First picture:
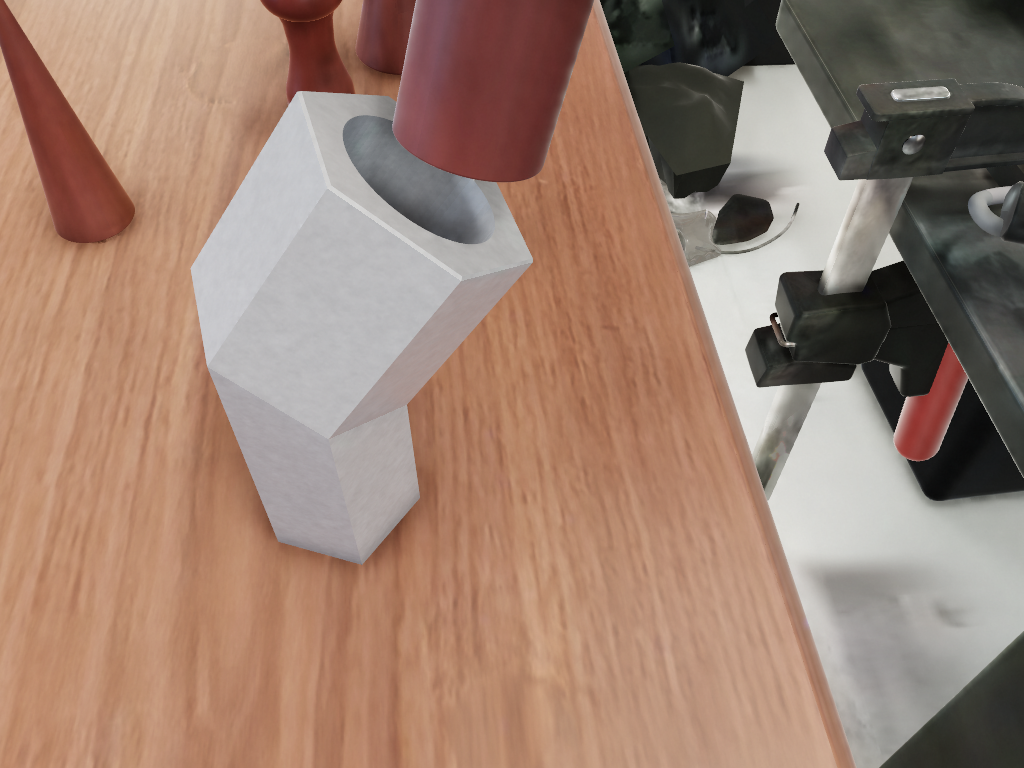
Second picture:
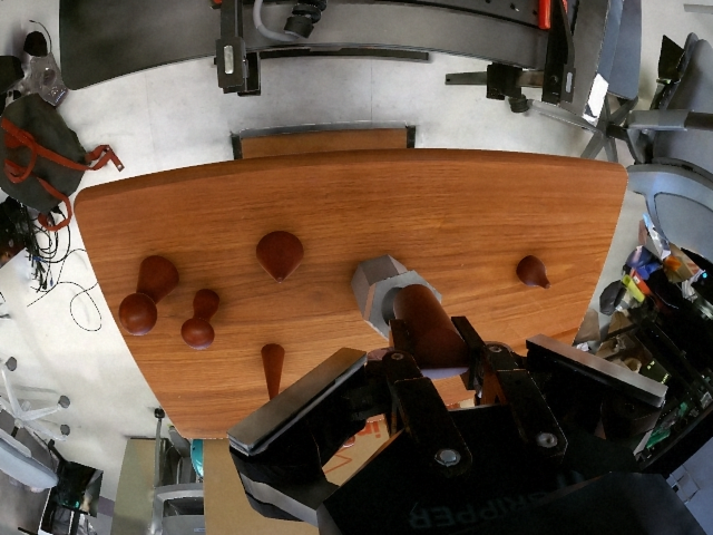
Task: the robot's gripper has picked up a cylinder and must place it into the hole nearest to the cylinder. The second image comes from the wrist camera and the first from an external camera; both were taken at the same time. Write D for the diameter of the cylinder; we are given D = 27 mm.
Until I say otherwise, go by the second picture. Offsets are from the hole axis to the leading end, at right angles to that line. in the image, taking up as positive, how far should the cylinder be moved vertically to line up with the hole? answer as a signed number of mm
-2 mm
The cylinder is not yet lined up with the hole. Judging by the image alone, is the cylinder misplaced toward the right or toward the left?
Toward the right
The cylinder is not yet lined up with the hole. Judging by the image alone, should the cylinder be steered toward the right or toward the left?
Toward the left
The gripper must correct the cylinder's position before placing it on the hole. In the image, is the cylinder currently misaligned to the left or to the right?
To the right
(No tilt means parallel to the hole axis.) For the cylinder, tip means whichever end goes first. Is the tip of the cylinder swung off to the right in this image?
Yes.
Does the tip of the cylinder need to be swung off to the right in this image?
No.
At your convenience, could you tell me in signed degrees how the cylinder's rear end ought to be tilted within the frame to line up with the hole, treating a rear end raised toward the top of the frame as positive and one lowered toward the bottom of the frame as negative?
+21.5°
